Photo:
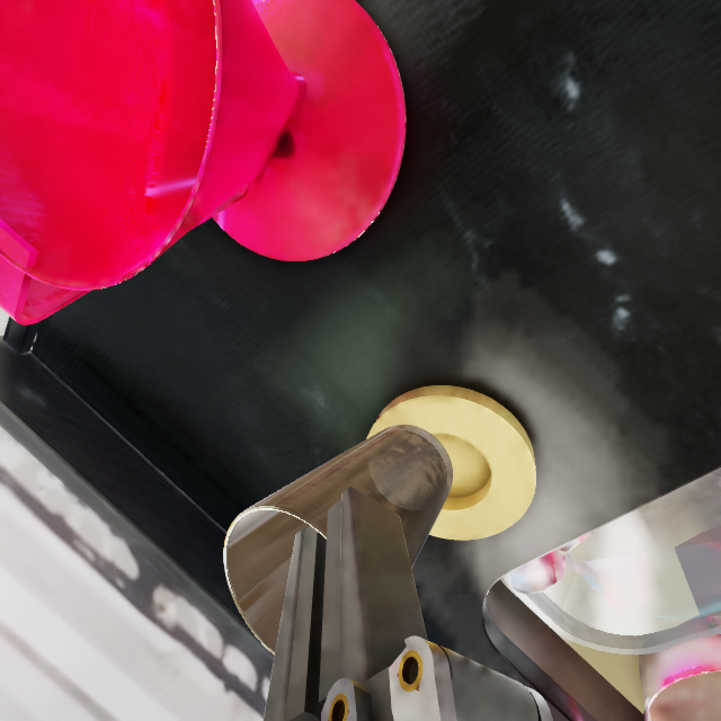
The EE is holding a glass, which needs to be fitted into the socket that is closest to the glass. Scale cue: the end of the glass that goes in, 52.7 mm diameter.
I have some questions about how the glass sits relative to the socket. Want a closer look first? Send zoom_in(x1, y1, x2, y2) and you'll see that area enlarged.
zoom_in(280, 340, 510, 570)
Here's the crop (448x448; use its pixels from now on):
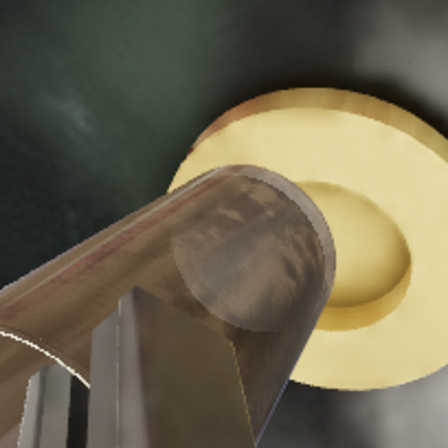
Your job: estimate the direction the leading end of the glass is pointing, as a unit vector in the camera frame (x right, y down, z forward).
[0.48, -0.18, 0.86]
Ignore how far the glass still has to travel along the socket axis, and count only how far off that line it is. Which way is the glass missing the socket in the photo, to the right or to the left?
It's missing it to the left.
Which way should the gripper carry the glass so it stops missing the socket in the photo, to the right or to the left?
It should carry it to the right.
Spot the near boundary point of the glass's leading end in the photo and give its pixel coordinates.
(276, 170)
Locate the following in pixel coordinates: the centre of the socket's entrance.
(319, 258)
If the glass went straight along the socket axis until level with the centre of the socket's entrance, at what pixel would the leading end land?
(259, 228)
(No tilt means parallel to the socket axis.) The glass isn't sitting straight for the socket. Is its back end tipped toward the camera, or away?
Toward
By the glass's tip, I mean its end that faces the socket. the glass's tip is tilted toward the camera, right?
no
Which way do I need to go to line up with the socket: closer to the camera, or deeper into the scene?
Deeper into the scene.
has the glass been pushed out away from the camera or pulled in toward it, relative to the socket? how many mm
pulled in toward the camera, 3.8 mm
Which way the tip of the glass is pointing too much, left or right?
It points too much to the right.
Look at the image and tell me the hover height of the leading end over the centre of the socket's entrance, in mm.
8.6 mm
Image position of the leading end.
(254, 244)
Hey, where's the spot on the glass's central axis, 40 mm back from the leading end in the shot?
(194, 307)
